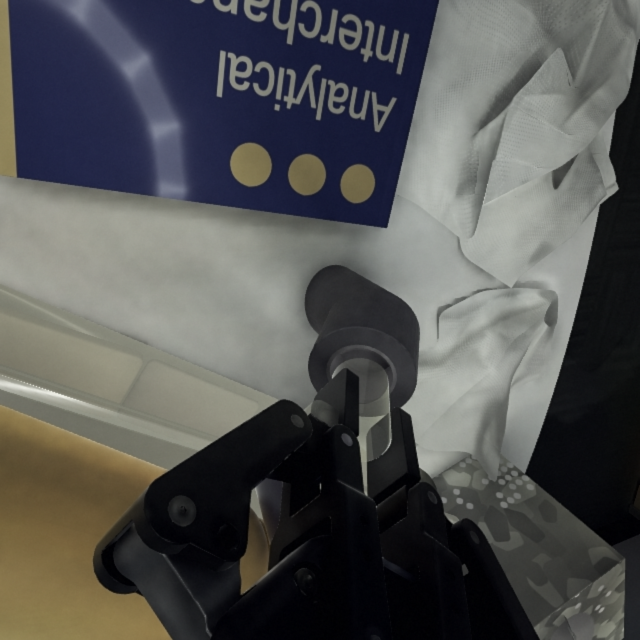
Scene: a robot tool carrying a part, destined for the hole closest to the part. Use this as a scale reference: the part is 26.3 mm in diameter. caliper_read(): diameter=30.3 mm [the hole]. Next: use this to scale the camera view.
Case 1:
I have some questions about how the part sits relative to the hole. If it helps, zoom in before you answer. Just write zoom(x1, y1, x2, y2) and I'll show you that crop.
zoom(270, 310, 410, 450)
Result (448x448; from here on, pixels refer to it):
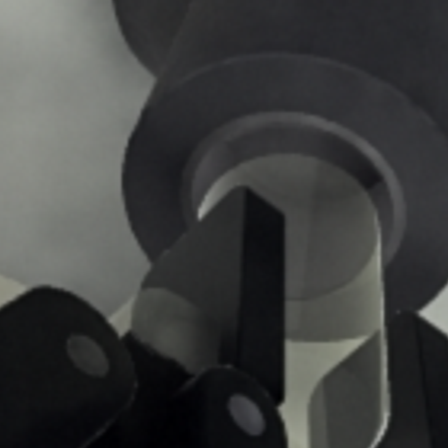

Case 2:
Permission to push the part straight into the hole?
Not yet. Swing the part's tail end 7.7 degrees left and 2.3 degrees away from the camera, pivoting on its leading end. Then push it straight in.

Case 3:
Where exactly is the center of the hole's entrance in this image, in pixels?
(291, 208)

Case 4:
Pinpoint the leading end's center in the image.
(287, 229)

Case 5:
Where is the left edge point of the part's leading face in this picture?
(198, 213)

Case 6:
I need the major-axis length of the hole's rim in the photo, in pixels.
205 px

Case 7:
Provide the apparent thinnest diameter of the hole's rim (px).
163 px

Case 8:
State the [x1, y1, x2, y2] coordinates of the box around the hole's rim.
[192, 121, 393, 288]

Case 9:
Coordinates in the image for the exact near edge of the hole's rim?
(311, 125)

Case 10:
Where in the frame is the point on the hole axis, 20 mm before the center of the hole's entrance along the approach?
(269, 293)

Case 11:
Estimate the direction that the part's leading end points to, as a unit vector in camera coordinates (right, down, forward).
[0.09, -0.47, 0.88]

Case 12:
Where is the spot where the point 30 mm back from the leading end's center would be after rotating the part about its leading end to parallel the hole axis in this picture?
(252, 370)

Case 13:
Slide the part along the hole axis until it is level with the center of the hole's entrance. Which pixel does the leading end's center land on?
(292, 210)
